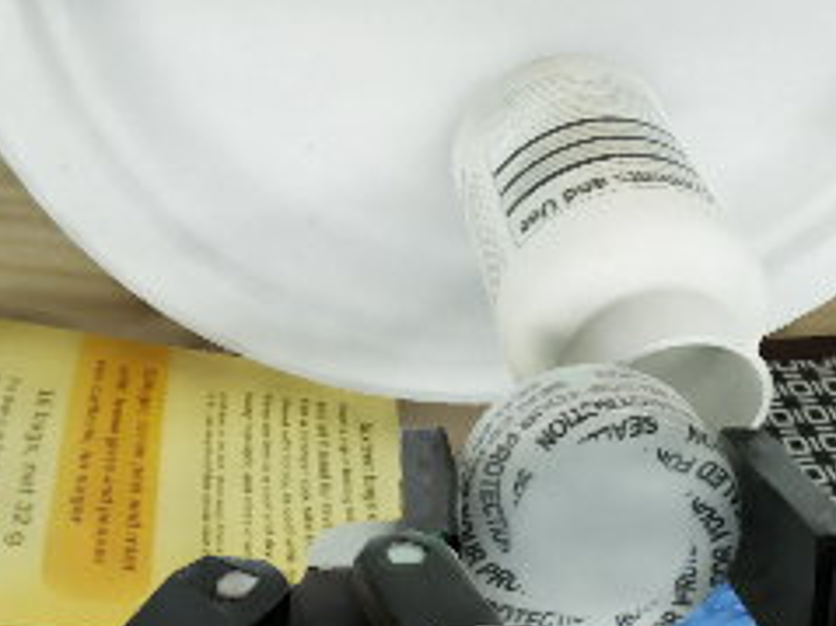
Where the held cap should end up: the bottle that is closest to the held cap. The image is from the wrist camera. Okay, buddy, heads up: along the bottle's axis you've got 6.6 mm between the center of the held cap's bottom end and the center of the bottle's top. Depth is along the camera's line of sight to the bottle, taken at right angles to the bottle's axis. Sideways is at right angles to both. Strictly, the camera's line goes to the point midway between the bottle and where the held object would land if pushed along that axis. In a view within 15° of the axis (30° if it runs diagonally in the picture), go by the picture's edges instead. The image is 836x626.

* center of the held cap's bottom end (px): (584, 475)
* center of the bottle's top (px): (673, 413)
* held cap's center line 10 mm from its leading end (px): (596, 509)
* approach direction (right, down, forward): [-0.11, -0.61, 0.79]
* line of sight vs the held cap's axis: 30°
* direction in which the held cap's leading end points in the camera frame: [0.00, -0.32, 0.95]
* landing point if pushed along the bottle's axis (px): (574, 444)

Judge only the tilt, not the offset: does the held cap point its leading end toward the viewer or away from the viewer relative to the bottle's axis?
away

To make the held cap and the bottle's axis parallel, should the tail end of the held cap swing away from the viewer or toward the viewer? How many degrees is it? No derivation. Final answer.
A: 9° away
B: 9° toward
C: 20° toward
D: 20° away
D
